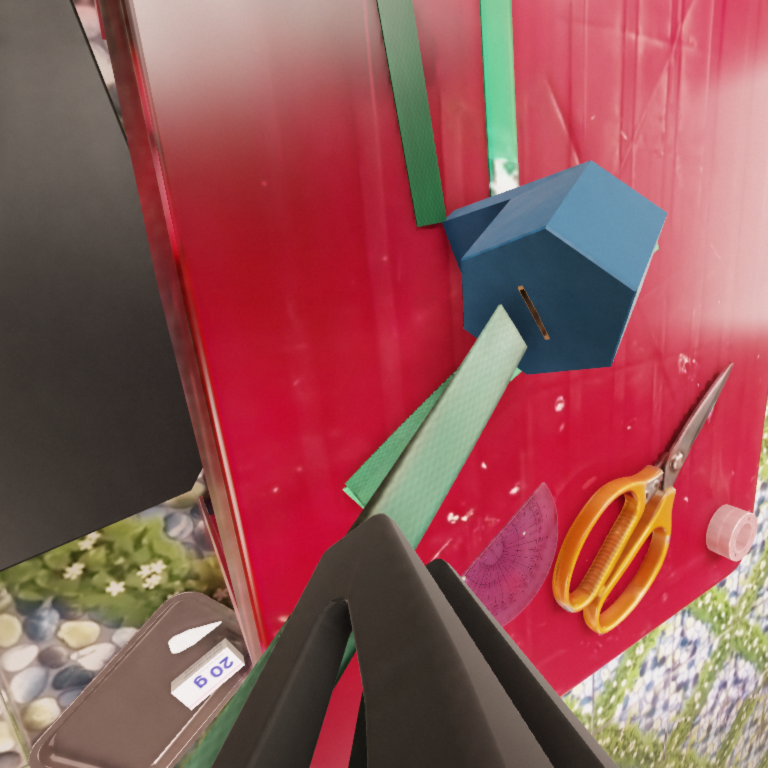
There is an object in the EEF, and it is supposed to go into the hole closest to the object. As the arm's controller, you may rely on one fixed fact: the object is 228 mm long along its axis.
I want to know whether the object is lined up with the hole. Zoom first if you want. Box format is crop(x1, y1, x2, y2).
crop(300, 190, 650, 540)
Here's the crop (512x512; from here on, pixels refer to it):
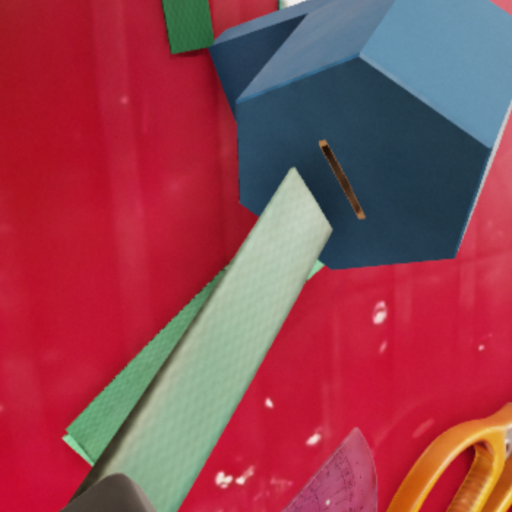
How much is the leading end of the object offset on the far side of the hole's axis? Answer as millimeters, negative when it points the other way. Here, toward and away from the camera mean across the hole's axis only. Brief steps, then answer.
Leading end at [313, 198], hole at [343, 180]
Gap along the axis ≈ 10.6 mm
Pushed straight in, it lands at [333, 165]
Its miss has a component of 9.4 px to the near side
Scale that way ≈ 3.99 px/mm
Offset = 9.4 / 3.99 = 2.4 mm
Final answer: -2.4
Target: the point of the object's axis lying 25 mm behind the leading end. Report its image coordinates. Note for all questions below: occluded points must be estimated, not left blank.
[257, 287]
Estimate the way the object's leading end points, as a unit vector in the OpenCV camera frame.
[0.55, -0.68, 0.49]
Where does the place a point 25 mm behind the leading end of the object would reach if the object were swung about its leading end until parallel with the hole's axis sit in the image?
[258, 288]
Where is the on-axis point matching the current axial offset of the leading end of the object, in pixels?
[323, 213]
